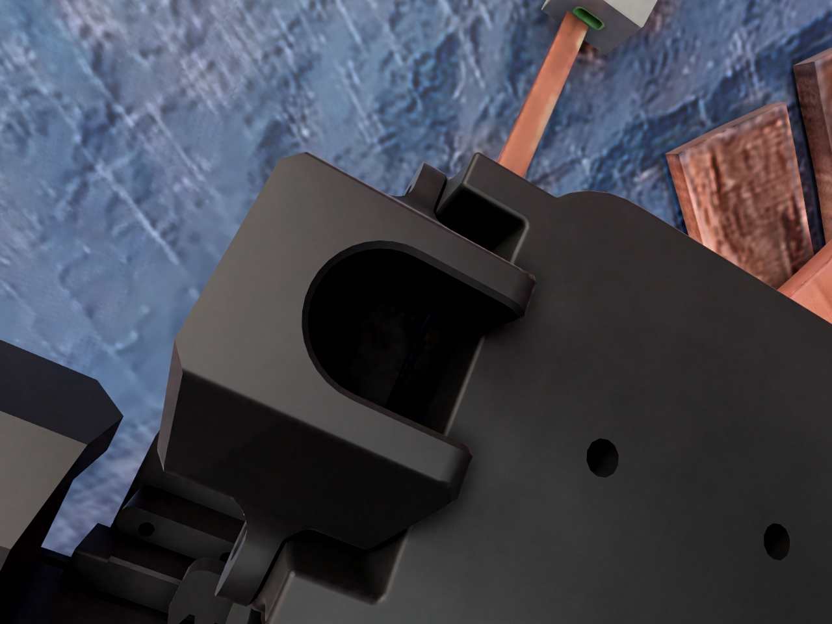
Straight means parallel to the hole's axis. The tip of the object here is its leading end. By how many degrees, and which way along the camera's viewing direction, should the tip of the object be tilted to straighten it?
14.0° toward the camera

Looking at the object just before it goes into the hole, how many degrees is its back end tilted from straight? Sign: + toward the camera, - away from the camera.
+14.0°

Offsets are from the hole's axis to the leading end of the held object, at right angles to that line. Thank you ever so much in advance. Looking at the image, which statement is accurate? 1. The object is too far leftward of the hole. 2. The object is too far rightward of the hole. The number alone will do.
1

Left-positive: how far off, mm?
3 mm

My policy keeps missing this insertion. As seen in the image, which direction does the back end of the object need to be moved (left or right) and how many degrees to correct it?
Left, 2.6 degrees

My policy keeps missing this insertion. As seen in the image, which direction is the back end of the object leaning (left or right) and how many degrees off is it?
Right, 2.6 degrees

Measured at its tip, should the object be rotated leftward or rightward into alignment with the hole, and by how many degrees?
Rightward, 2.6°
